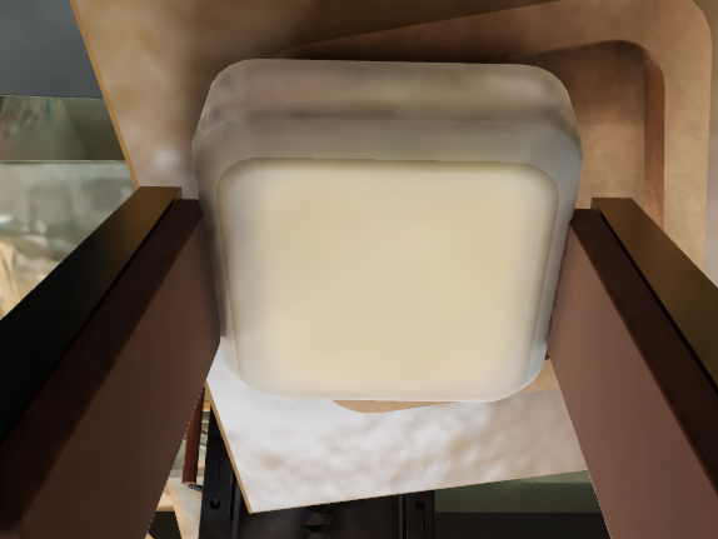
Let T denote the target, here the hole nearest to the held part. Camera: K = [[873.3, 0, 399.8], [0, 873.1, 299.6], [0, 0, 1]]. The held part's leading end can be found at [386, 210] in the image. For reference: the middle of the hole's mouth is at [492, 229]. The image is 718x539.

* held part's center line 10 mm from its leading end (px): [385, 272]
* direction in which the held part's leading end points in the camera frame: [0.00, -0.66, 0.75]
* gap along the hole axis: 3.8 mm
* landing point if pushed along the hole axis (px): [386, 194]
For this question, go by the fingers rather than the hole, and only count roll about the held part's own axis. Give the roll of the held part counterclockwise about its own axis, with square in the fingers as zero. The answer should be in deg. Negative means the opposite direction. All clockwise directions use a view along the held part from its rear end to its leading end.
-0.1
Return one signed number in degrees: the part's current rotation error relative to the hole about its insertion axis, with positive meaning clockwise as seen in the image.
10.5
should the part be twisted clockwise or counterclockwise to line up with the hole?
counterclockwise
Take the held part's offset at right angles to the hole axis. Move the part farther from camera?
Yes
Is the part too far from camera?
No
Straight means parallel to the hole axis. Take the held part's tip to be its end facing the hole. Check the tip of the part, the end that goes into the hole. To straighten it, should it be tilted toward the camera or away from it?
Away from it
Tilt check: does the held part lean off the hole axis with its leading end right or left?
right
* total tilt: 9.0 degrees
